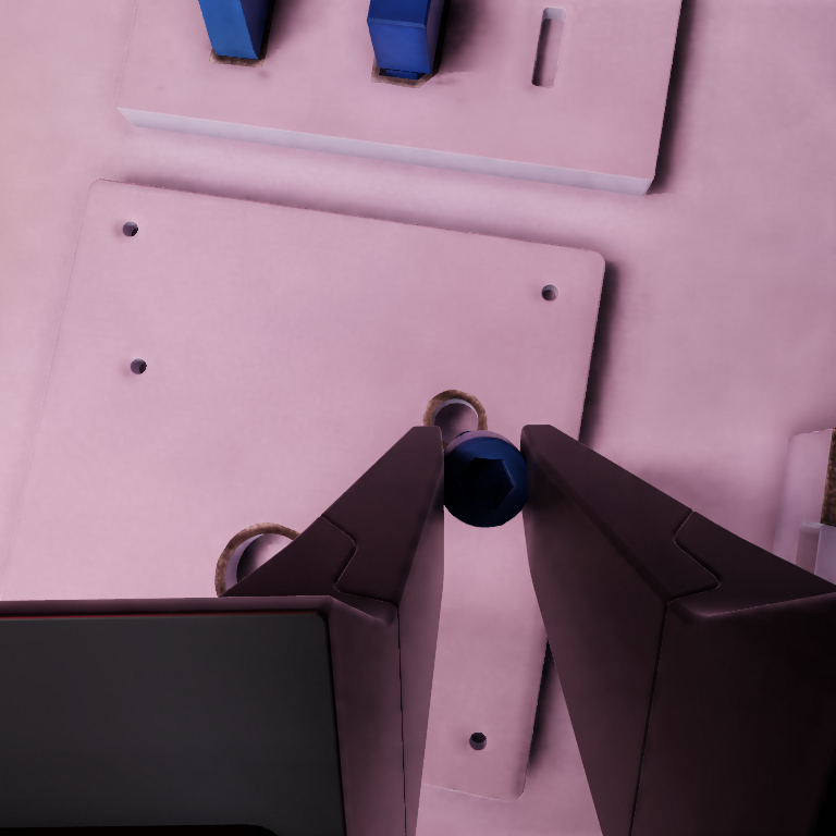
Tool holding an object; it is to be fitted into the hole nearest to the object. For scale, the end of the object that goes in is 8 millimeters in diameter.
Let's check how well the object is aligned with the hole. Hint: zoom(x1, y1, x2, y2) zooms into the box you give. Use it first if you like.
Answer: zoom(410, 320, 600, 510)
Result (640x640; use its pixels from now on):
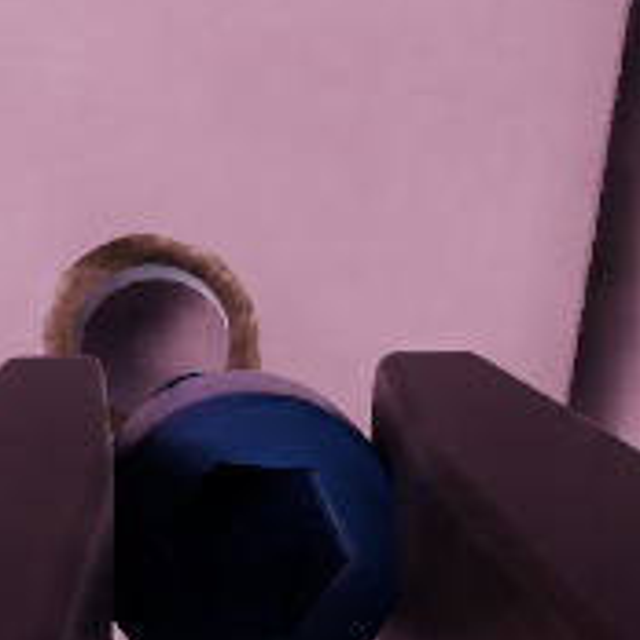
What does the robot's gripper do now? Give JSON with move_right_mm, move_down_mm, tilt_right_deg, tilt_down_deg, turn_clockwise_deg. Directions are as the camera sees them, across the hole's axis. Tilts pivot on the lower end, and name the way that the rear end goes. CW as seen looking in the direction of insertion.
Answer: {"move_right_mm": -3.7, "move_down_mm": -7.7, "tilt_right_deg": -5, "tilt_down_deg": -11, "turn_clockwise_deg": 0}
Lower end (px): (207, 449)
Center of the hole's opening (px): (151, 339)
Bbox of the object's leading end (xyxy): [127, 370, 286, 527]
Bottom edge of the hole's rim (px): (151, 418)
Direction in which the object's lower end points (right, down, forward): [0.01, -0.09, 1.00]
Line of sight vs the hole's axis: 5°
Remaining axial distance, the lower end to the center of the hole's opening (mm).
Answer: Unclear from nearly end-on: about 18 to 34 mm. A side view would settle it.
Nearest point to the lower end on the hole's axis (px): (133, 299)
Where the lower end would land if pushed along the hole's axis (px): (213, 467)
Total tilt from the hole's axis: 12°
